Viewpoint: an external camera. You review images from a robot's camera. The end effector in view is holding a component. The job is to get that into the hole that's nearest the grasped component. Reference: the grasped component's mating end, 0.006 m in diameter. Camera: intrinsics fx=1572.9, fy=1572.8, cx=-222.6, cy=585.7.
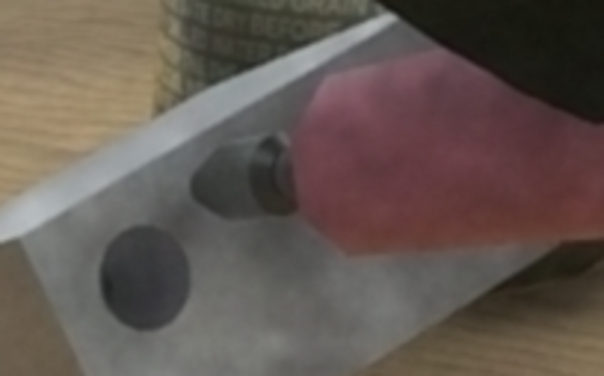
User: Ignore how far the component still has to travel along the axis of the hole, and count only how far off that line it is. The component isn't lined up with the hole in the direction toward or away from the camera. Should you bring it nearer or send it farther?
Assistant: Nearer

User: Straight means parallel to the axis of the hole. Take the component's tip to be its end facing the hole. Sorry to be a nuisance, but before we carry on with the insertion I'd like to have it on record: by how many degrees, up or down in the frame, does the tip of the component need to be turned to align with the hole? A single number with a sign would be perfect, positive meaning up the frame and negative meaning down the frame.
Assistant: -5.2°

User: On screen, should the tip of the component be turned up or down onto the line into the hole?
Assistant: down

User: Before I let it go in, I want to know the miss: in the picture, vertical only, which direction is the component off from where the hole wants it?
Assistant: Up

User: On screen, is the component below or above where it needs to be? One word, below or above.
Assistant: above
